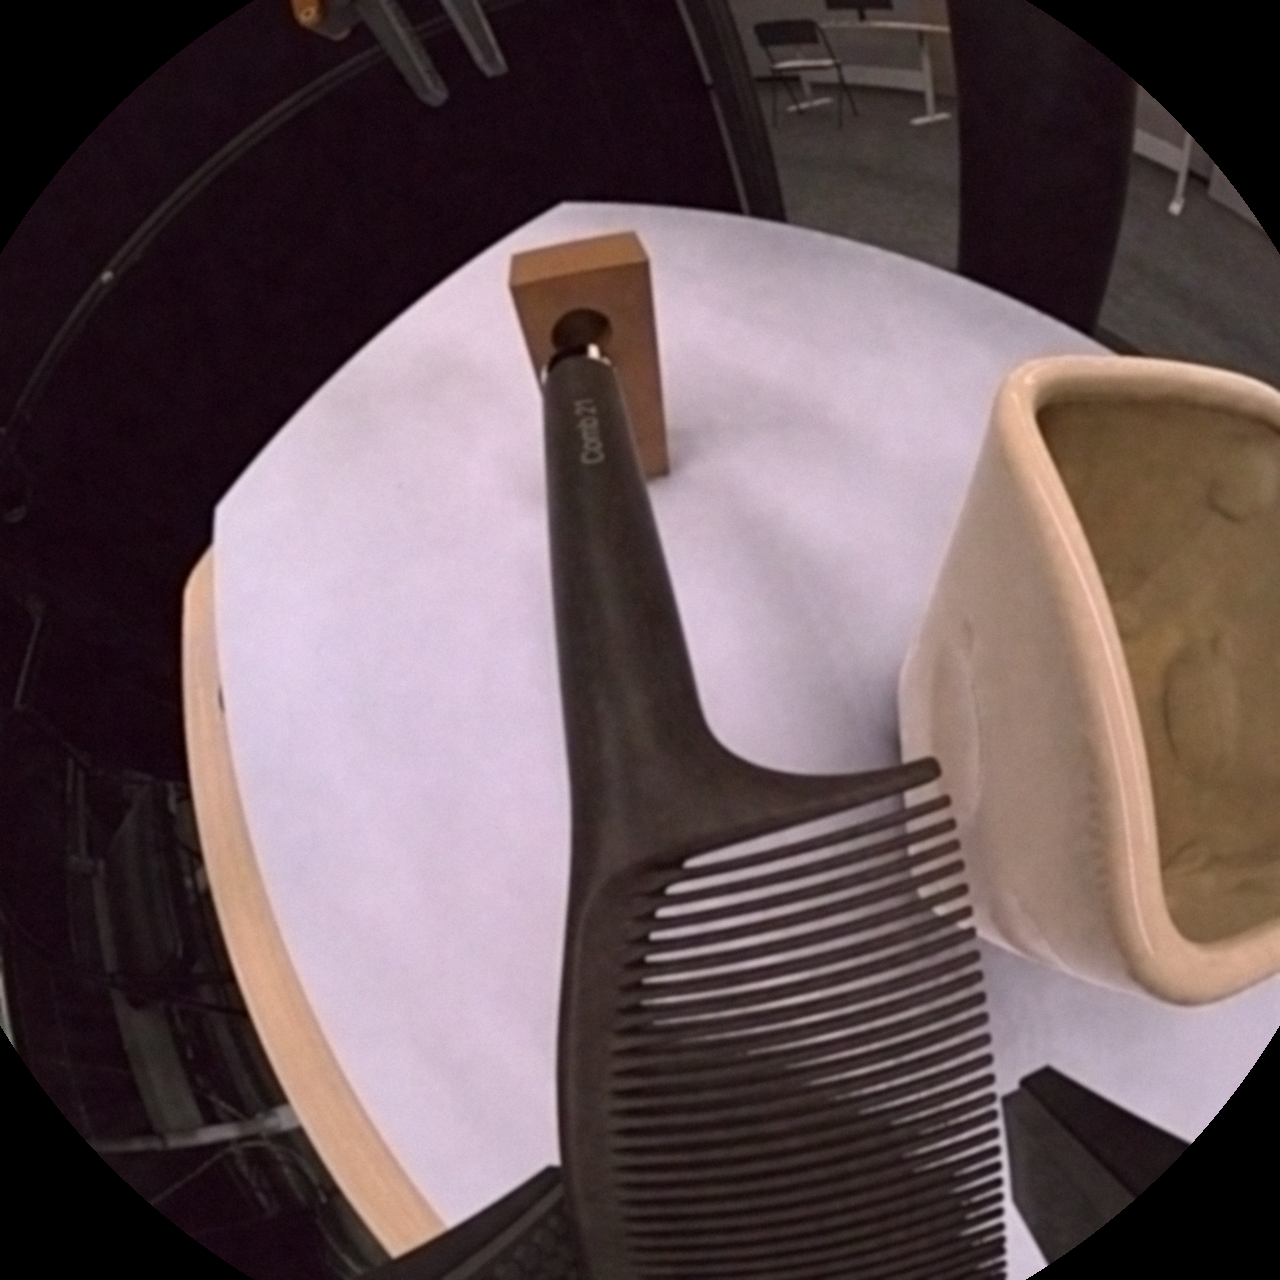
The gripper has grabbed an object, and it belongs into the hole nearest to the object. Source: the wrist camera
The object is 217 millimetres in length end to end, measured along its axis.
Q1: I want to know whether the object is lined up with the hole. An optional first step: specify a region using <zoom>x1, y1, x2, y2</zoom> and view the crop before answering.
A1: <zoom>330, 140, 770, 580</zoom>
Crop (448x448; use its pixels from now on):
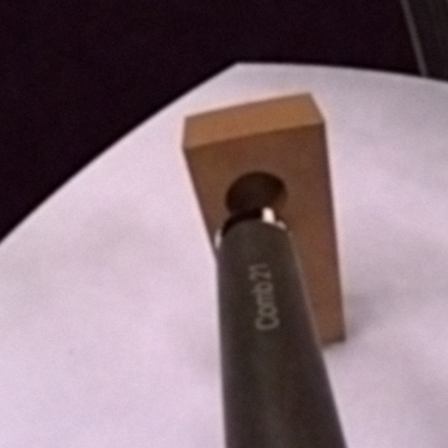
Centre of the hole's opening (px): (256, 198)
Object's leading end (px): (253, 237)
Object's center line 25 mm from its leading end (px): (260, 290)
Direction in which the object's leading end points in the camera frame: [-0.16, -0.84, 0.52]

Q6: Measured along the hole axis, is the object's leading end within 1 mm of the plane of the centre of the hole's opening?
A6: No
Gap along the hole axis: 34 mm
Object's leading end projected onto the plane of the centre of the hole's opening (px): (245, 179)
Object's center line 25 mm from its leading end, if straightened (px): (261, 297)

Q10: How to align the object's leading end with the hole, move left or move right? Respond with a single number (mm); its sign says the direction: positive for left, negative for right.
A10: -2

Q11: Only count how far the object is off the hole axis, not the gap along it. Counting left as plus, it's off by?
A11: 2 mm

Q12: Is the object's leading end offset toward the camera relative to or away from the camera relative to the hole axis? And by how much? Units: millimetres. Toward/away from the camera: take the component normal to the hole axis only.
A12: Toward, 7 mm

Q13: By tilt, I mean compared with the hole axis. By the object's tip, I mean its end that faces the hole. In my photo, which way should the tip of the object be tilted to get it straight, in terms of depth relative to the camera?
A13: Toward the camera

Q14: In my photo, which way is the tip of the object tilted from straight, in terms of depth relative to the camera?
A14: Away from the camera
